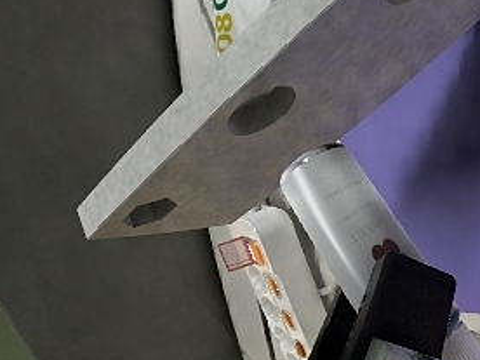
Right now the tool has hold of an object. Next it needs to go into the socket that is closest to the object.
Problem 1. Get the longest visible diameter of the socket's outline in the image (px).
78
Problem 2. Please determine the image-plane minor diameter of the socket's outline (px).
34
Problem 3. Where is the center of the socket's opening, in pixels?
(262, 112)
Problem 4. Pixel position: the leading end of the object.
(311, 164)
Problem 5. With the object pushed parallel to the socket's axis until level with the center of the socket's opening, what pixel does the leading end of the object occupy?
(277, 110)
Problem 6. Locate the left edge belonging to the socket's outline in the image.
(228, 132)
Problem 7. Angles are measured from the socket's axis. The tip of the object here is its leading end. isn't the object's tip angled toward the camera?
no
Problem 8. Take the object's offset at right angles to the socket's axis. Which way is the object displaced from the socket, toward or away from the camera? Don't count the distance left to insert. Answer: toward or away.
away
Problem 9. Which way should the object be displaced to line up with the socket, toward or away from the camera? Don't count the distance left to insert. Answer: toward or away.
toward
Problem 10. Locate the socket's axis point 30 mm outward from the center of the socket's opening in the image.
(311, 191)
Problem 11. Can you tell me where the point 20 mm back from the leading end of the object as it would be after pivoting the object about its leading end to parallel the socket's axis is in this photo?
(346, 217)
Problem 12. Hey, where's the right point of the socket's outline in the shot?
(295, 91)
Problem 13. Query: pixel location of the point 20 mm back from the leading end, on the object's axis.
(345, 217)
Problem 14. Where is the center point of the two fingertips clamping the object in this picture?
(394, 284)
